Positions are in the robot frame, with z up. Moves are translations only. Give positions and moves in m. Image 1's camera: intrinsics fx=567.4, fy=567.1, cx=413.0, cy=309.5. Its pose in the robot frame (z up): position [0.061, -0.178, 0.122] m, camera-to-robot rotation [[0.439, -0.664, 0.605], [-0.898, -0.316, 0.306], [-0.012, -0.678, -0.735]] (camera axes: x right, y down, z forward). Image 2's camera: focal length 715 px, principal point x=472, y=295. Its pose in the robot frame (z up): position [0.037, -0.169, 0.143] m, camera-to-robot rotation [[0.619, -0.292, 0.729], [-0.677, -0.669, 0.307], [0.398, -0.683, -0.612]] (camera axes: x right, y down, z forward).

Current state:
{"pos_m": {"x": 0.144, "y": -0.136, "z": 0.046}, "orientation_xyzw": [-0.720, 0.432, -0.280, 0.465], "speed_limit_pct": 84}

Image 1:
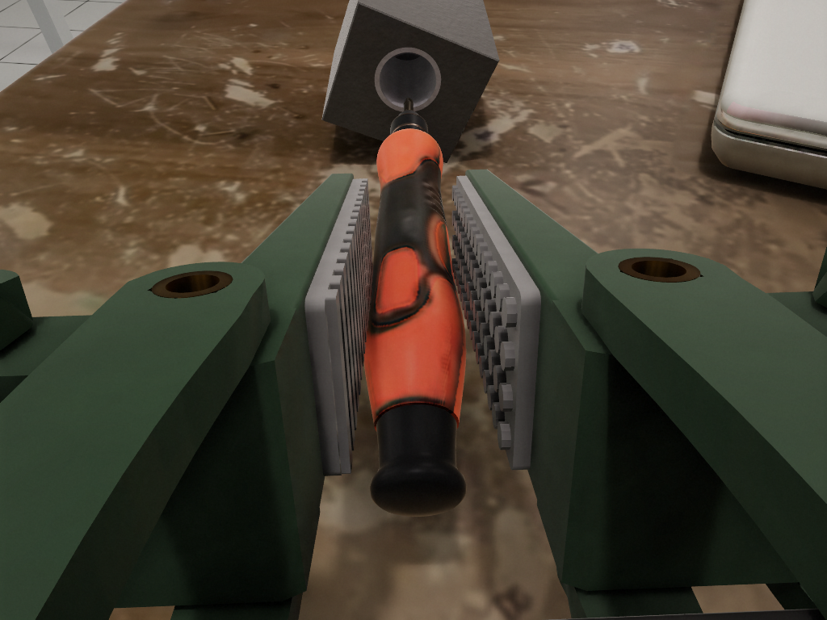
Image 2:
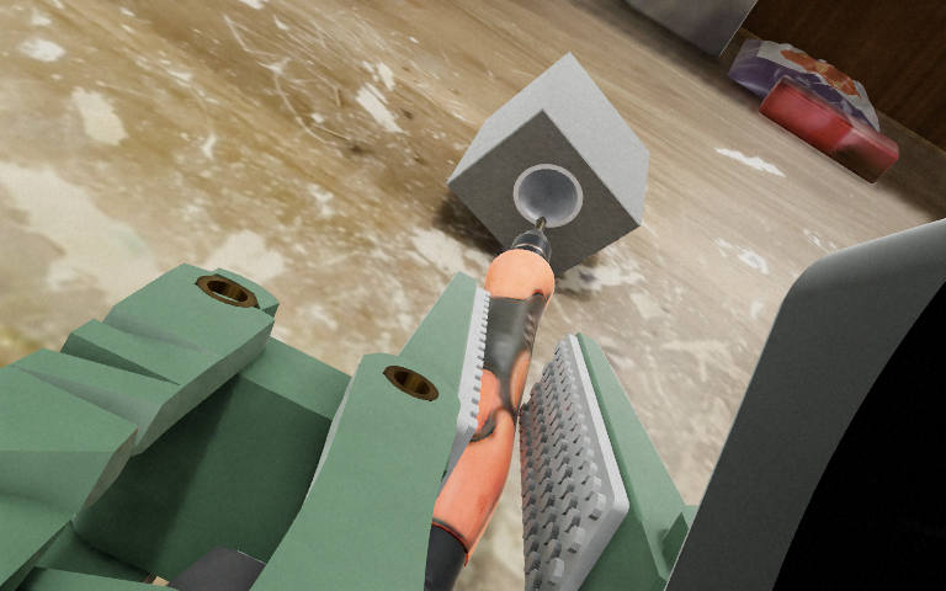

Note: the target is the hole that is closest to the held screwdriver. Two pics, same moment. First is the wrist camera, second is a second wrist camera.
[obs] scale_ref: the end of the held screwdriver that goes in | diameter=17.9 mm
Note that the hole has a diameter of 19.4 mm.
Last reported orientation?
[-0.720, 0.432, -0.280, 0.465]

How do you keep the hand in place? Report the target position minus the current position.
{"x": 0.000, "y": 0.000, "z": 0.000}

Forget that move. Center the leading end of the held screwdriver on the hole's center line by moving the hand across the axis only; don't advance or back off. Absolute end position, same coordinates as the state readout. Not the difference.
{"x": 0.144, "y": -0.136, "z": 0.042}
